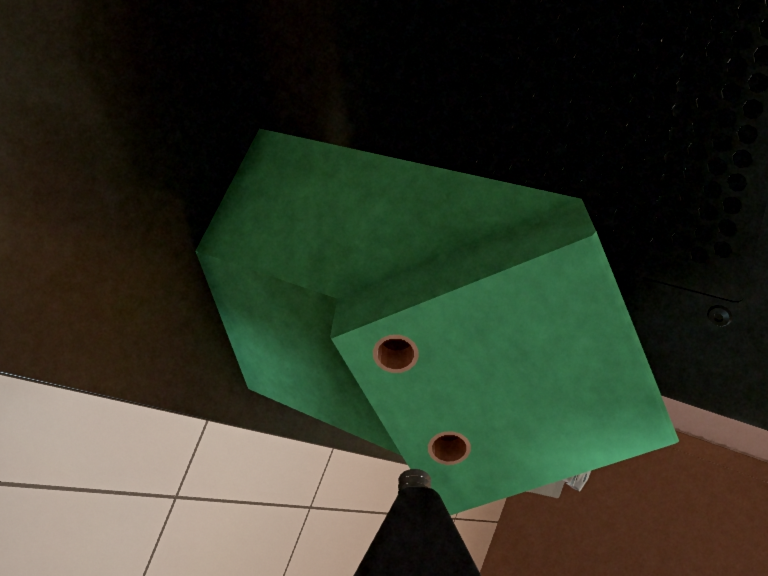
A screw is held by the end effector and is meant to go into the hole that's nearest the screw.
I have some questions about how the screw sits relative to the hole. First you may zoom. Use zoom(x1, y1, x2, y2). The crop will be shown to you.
zoom(260, 270, 530, 540)
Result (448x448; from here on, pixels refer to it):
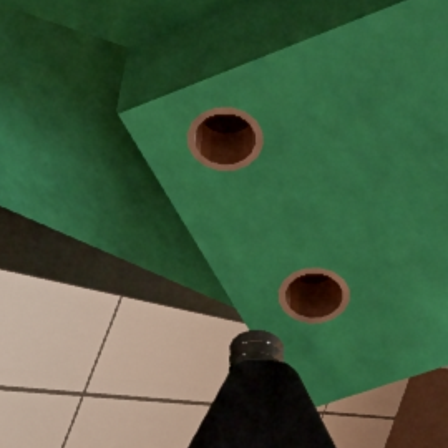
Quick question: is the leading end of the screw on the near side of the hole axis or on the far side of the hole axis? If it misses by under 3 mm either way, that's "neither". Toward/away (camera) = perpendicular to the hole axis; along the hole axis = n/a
neither
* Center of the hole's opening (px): (225, 139)
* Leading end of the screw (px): (256, 343)
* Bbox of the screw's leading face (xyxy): [229, 324, 284, 363]
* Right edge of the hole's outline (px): (256, 140)
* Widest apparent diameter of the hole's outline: 62 px
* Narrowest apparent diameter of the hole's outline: 51 px
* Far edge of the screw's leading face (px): (255, 363)
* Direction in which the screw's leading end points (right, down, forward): [0.04, -0.54, 0.84]
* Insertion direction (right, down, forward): [0.04, -0.49, 0.87]
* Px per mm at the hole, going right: 9.5
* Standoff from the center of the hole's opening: 28.6 mm
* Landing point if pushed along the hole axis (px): (259, 156)
